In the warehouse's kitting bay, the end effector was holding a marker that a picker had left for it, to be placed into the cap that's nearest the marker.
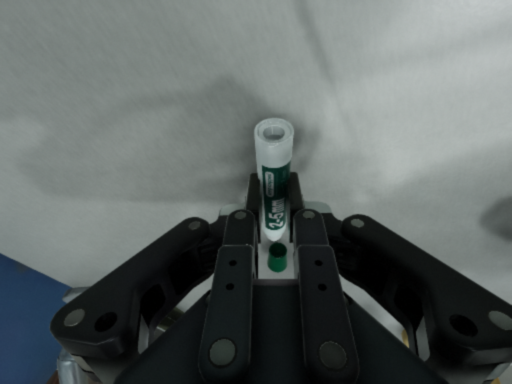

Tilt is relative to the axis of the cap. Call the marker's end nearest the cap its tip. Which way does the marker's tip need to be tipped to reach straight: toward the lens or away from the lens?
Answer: Toward the lens, by 6°.

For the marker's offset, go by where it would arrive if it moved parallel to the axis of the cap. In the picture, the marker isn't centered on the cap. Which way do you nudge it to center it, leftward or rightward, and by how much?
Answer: Rightward, 2.7 mm
